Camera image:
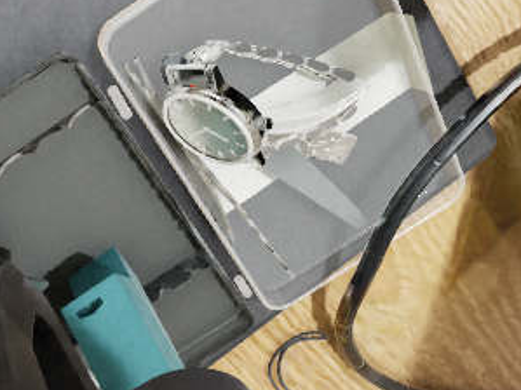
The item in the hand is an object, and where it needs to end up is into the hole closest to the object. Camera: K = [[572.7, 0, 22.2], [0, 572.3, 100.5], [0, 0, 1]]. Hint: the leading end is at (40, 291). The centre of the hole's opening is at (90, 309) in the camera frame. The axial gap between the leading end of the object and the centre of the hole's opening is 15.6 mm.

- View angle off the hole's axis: 21.1 deg
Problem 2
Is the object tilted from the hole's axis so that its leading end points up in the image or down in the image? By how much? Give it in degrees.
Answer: Hard to tell from this view: probably between 18.0 deg up and 26.0 deg down. I'd look again from closer, or from another side.
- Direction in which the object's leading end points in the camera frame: [0.46, 0.34, 0.82]
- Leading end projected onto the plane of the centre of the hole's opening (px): (64, 295)
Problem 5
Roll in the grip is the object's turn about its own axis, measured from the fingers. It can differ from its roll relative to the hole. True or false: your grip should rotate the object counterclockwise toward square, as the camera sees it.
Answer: False
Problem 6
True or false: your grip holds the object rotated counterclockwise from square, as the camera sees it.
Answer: True
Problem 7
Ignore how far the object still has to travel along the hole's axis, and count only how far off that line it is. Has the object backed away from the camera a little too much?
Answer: Yes
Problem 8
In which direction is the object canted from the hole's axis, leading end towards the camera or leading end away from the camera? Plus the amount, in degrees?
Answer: Can't tell exactly from this view: probably between 8.0 deg towards and 36.0 deg away. A closer look or another angle would help.
